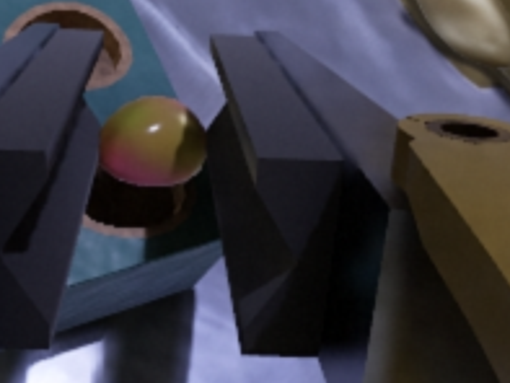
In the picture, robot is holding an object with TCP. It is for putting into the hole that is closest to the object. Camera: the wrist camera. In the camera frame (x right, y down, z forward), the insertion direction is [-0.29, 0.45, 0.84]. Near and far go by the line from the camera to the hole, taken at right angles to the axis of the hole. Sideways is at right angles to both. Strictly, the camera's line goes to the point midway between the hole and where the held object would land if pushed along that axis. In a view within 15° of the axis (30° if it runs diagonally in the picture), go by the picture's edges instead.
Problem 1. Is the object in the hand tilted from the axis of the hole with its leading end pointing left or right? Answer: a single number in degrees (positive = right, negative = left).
0.6
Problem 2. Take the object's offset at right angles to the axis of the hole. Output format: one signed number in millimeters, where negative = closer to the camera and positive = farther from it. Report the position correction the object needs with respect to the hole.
-3
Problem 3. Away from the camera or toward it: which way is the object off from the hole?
away
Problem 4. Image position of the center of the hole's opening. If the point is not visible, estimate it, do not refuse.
(129, 186)
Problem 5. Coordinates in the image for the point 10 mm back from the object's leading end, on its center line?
(164, 121)
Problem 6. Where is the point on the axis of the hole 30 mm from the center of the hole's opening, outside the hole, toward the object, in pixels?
(180, 97)
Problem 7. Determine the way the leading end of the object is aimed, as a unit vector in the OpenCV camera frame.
[-0.28, 0.46, 0.84]
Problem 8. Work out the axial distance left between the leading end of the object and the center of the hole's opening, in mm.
9 mm
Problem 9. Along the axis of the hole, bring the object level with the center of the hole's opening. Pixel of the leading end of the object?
(135, 175)
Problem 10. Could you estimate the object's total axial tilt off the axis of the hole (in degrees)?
0.7°
